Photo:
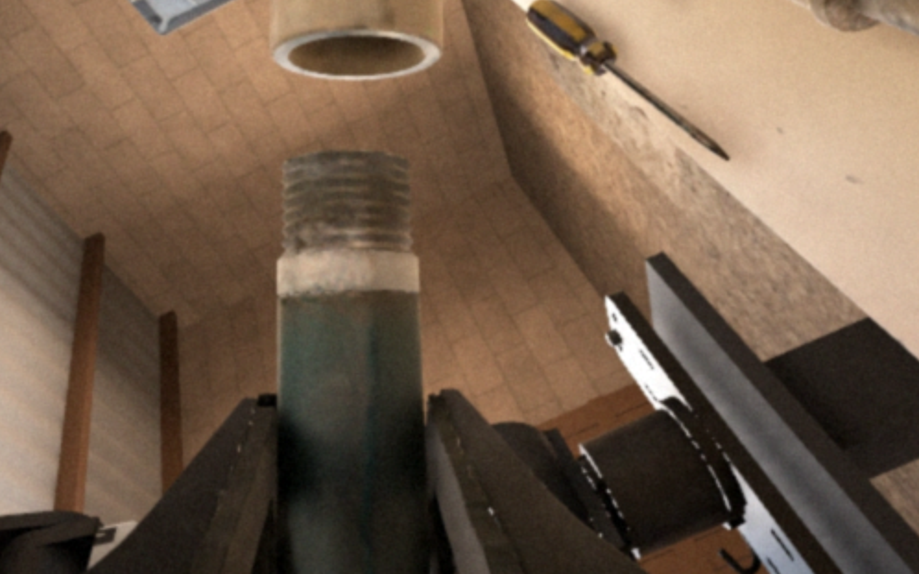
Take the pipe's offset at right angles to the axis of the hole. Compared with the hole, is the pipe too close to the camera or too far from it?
Too close

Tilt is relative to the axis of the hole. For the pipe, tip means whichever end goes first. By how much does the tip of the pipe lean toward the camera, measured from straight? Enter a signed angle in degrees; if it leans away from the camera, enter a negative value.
-7°

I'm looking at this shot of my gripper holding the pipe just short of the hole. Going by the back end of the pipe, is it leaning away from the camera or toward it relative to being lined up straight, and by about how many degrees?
Toward the camera, 7°

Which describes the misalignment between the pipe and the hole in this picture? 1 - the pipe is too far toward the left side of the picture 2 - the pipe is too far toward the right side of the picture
1
